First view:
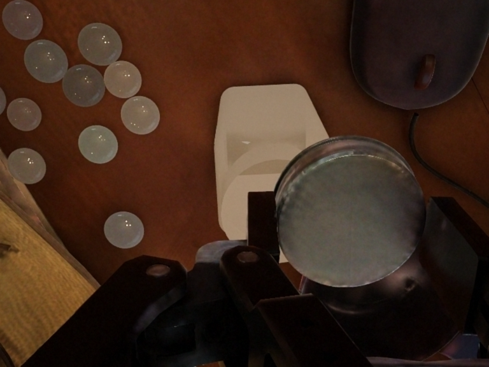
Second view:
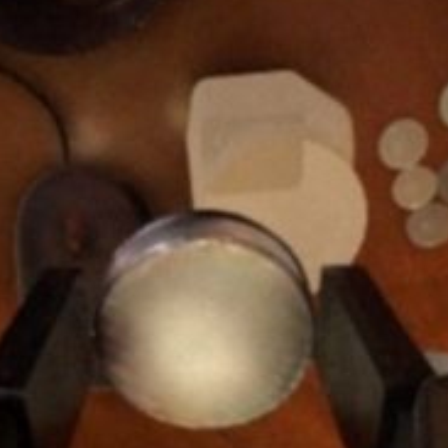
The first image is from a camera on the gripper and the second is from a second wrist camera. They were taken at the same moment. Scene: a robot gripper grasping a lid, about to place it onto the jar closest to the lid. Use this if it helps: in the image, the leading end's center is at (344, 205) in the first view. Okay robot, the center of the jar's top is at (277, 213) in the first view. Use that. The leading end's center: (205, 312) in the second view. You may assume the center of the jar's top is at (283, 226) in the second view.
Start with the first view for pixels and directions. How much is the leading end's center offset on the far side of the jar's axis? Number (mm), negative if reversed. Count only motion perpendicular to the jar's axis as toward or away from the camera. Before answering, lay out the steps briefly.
The first view: leading end at (344, 205), jar at (277, 213)
The second view: leading end at (205, 312), jar at (283, 226)
Let g be the gap along the axis, d the offset away from the first view's camera, and s the offset to the right in the first view
s ≈ 20.7 mm
In the first view it looks 0.9 mm out along the axis: 0.44 g + 0.89 d - 0.11 s = 0.9
In the second view it looks 10.7 mm out along the axis: 0.36 g - 0.93 d - 0.06 s = 10.7
Solving: g = 18.6 mm, d = -5.6 mm
Final answer: -5.6
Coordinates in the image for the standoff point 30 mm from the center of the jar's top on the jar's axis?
(284, 259)
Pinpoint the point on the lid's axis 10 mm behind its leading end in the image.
(350, 221)
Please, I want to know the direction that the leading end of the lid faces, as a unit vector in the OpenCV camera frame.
[-0.02, -0.40, 0.92]
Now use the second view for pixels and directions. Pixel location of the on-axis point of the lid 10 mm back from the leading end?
(204, 337)
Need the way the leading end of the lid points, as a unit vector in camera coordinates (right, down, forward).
[-0.01, -0.48, 0.88]
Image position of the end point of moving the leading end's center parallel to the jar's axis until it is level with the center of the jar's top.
(205, 274)
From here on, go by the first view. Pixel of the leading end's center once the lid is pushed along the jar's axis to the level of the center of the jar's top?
(334, 181)
